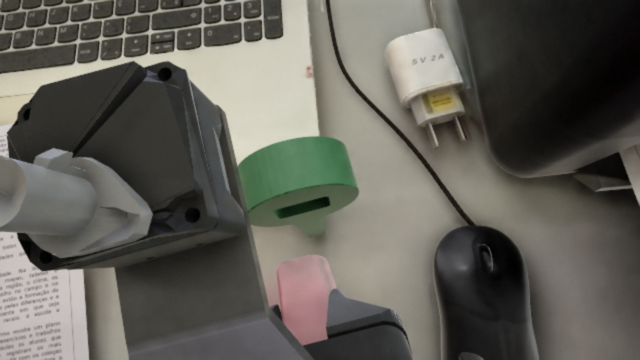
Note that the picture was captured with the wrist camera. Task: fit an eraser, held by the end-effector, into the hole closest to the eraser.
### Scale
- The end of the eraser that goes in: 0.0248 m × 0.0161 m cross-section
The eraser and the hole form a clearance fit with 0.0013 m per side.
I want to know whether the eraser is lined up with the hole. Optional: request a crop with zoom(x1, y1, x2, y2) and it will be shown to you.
zoom(160, 120, 390, 350)
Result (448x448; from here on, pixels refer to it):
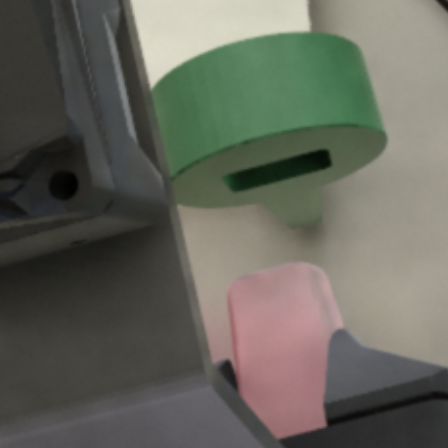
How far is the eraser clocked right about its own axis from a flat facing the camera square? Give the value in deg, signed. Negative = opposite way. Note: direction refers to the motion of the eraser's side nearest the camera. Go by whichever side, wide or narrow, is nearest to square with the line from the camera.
-15
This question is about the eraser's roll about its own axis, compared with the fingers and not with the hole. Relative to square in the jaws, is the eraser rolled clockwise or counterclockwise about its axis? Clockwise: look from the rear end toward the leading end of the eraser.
counterclockwise
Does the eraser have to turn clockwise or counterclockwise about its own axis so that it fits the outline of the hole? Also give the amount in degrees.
clockwise, 9°
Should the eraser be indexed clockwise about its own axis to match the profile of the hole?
yes
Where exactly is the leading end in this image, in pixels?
(273, 270)
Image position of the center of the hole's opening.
(278, 171)
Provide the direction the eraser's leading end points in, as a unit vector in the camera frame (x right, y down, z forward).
[-0.24, -0.92, 0.31]
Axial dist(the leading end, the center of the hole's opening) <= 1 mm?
no
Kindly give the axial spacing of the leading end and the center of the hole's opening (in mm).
24 mm
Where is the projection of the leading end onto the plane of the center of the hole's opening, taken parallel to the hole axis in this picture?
(251, 177)
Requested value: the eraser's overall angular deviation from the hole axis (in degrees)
1°
